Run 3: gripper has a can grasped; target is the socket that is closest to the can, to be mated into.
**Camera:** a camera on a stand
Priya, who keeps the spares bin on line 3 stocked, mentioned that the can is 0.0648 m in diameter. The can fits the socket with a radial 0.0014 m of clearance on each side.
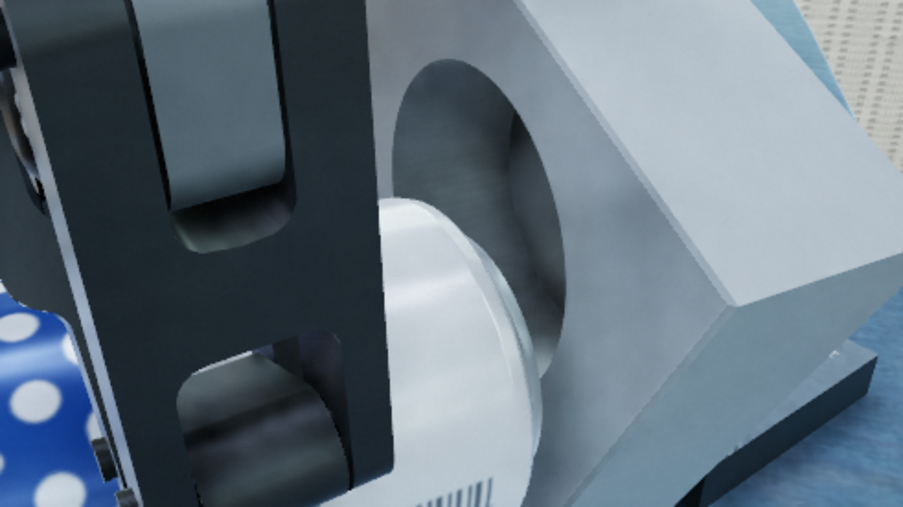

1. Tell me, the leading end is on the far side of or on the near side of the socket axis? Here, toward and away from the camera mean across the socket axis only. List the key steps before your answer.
Leading end at [471, 353], socket at [467, 229]
Gap along the axis ≈ 8.4 mm
Pushed straight in, it lands at [507, 342]
Its miss has a component of 9.5 px to the near side
Scale that way ≈ 2.35 px/mm
Offset = 9.5 / 2.35 = 4.0 mm
So: Near side
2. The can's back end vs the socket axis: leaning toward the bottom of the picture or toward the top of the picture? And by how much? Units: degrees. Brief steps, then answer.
Leading end at [471, 353]
50 mm back along its center line: [214, 431]
If it were straight, that would be at [214, 432]
The difference has a component of 0.9 px toward the top of the picture
At about 5.98 px/mm, that's 0.9 / 5.98 = 0.2 mm
Its back end leans asin(0.2 / 50) = 0° that way
So: 0 degrees
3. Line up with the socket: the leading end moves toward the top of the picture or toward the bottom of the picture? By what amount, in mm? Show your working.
Leading end at [471, 353], socket at [467, 229]
Gap along the axis ≈ 8.4 mm
Pushed straight in, it lands at [507, 342]
Its miss has a component of 120.1 px toward the bottom of the picture
Scale that way ≈ 5.05 px/mm
Offset = 120.1 / 5.05 = 23.8 mm
So: 23.8 mm up
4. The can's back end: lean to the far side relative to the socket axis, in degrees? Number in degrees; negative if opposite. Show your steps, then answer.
If it were straight, the can would be seen about 64° from end-on
It's seen about 64° from end-on
Its back end leans 64 - 64 = 0°
So: 0
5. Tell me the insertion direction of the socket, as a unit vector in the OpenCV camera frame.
[0.86, -0.21, 0.46]
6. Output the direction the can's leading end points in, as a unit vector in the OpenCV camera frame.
[0.86, -0.21, 0.46]
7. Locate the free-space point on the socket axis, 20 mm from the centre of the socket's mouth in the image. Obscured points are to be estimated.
[376, 250]
